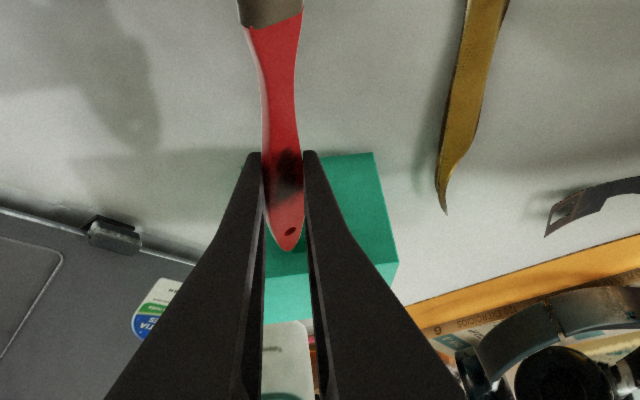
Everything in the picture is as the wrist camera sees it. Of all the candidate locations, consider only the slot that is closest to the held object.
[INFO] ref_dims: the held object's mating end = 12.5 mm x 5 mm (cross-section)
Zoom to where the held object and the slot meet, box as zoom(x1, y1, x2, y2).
zoom(210, 140, 350, 280)
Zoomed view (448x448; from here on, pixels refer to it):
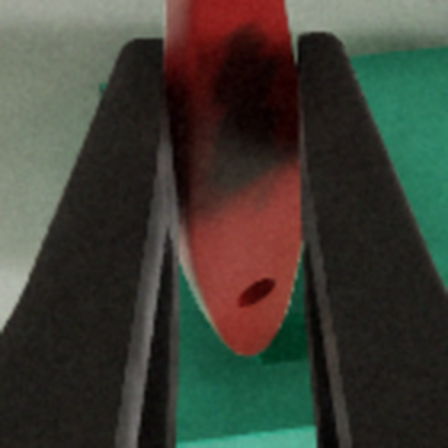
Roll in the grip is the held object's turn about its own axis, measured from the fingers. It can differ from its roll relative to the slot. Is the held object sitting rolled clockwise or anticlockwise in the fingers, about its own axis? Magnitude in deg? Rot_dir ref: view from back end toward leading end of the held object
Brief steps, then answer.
Across its leading end, its midline runs from (230, 346) to (264, 328)
Square in the fingers, that would run from (228, 338) to (267, 336)
So it's rolled about 29° anticlockwise
=> Anticlockwise, 29°
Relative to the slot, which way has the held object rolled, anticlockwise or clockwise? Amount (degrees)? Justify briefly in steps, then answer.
Across its leading end, its midline runs from (230, 346) to (264, 328)
Matched to the slot, that would run from (228, 339) to (267, 335)
So it's rolled about 24° anticlockwise
=> Anticlockwise, 24°
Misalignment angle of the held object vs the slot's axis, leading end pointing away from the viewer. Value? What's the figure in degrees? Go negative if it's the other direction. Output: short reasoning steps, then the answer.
If it were straight, the held object would be seen about 26° from end-on
It's seen about 26° from end-on
Its back end leans 26 - 26 = 0°
=> 0
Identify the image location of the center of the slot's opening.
(313, 334)
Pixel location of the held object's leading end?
(247, 337)
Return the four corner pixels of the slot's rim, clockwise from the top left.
(250, 319), (369, 304), (376, 350), (255, 365)
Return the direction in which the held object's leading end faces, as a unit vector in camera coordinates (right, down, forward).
[-0.02, 0.51, 0.86]
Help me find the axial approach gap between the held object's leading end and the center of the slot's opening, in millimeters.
2.1 mm
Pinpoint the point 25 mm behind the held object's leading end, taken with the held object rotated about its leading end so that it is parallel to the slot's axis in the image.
(236, 222)
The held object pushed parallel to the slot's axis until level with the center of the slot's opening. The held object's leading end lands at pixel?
(248, 346)
